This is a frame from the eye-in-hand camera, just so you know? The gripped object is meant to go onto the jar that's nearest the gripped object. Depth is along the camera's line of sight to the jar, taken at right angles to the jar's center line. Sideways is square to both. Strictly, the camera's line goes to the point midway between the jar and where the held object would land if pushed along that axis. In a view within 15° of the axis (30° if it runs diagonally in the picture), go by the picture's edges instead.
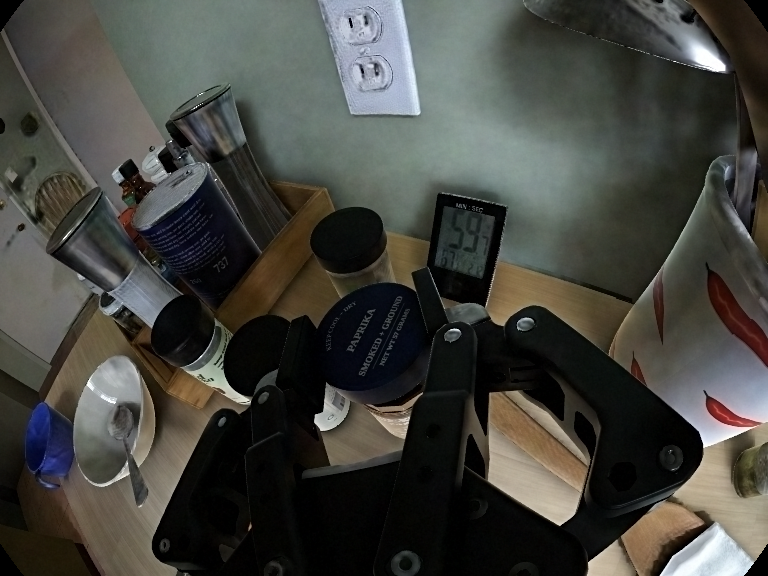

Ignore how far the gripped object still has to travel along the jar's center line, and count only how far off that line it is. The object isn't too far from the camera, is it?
No, it isn't.
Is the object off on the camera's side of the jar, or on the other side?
the camera's side
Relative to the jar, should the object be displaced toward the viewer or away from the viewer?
Away from the viewer
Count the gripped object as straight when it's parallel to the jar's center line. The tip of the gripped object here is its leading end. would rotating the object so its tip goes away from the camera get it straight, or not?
yes
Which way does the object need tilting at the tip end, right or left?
Left
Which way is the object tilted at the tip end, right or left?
Right
